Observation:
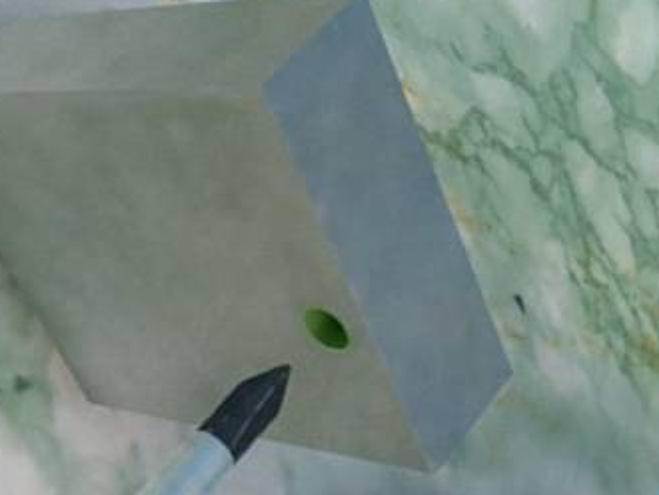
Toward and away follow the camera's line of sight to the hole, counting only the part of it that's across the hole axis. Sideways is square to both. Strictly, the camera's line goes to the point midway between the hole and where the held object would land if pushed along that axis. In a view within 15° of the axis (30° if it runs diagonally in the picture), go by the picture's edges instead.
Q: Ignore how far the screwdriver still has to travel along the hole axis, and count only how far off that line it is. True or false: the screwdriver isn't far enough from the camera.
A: True
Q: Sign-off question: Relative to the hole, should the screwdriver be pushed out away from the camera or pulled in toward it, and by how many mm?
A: Out away from the camera, 7 mm
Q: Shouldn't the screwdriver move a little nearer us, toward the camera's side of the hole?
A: No
